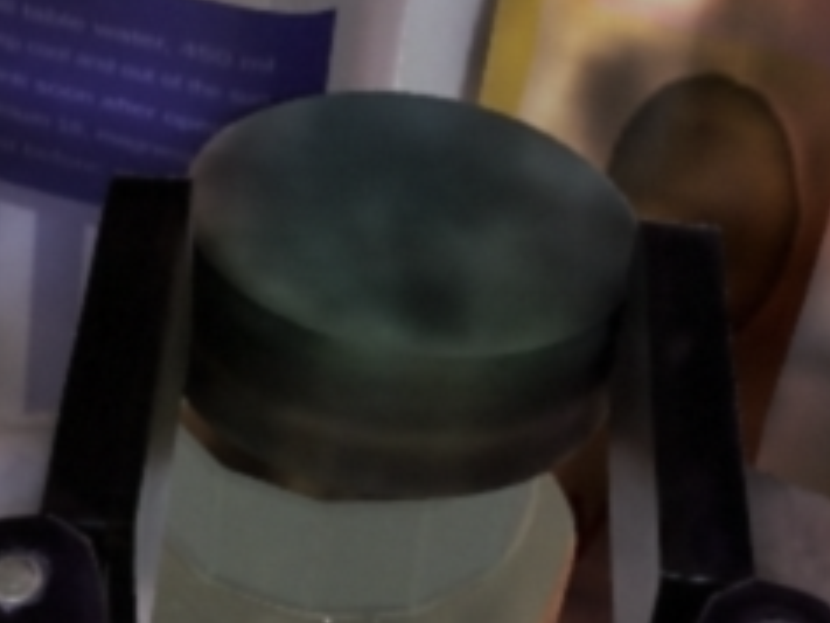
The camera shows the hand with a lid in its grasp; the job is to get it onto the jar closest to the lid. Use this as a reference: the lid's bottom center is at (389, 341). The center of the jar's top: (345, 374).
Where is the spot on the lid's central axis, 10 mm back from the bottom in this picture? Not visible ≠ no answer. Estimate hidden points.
(403, 256)
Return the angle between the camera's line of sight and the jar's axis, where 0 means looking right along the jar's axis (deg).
52
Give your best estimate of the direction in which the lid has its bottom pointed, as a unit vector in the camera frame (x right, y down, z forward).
[-0.13, 0.88, 0.45]
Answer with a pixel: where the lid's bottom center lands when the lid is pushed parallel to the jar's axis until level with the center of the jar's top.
(387, 359)
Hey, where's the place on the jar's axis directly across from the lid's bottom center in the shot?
(347, 357)
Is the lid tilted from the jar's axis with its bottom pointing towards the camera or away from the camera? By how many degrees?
0°
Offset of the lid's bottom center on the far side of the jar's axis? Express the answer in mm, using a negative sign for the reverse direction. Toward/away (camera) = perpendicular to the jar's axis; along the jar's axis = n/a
3.3
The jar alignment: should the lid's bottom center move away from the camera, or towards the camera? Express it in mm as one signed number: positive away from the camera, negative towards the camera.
-3.3
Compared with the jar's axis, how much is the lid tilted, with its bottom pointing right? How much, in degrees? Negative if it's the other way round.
-1
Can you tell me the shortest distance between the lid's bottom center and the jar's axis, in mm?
5.1
